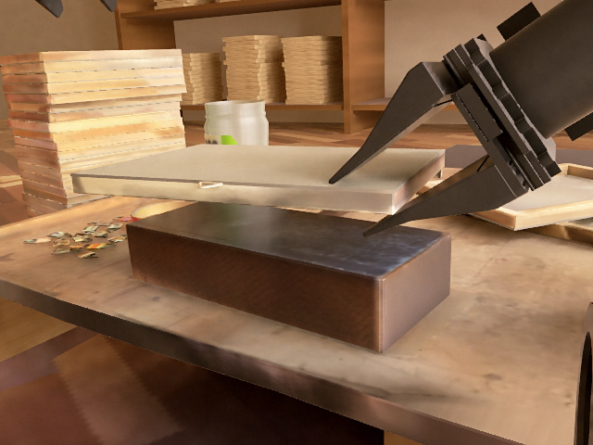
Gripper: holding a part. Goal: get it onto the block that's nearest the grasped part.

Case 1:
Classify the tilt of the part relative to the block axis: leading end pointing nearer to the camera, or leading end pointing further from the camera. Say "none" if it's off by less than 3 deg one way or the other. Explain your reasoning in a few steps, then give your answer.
If it were straight, the part would be seen about 79° from end-on
It's seen about 80° from end-on
Its top leans 80 - 79 = 1° further from the camera, so its leading end points nearer to the camera
Answer: none
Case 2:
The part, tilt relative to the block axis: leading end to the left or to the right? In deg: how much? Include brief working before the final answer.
Leading end at [271, 179]
10 mm back along its center line: [271, 165]
If it were straight, that would be at [270, 165]
The difference has a component of 0.2 px to the right
At about 1.39 px/mm, that's 0.2 / 1.39 = 0.1 mm
Its top leans asin(0.1 / 10) = 1° that way, so its leading end points to the left
Answer: left, 1 deg
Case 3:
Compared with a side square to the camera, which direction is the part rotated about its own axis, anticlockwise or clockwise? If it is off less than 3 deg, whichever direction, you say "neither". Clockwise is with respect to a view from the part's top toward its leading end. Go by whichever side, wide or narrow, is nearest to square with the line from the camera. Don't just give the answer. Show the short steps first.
Across its leading end, its midline runs from [147, 173] to [424, 186]
Square to the camera, that would run from [118, 185] to [421, 173]
So it's rolled about 26° clockwise
Answer: clockwise
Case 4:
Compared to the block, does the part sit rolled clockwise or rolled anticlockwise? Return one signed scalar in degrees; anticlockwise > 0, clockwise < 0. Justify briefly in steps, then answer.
Across its leading end, its midline runs from [147, 173] to [424, 186]
Matched to the block, that would run from [169, 168] to [411, 194]
So it's rolled about 13° anticlockwise
Answer: 13
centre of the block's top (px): [275, 228]
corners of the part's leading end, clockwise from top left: [72, 193], [202, 158], [444, 166], [394, 215]
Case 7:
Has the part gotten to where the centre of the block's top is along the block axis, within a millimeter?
no
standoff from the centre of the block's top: 37.4 mm
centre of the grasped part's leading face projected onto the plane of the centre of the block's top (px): [274, 228]
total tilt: 2 deg
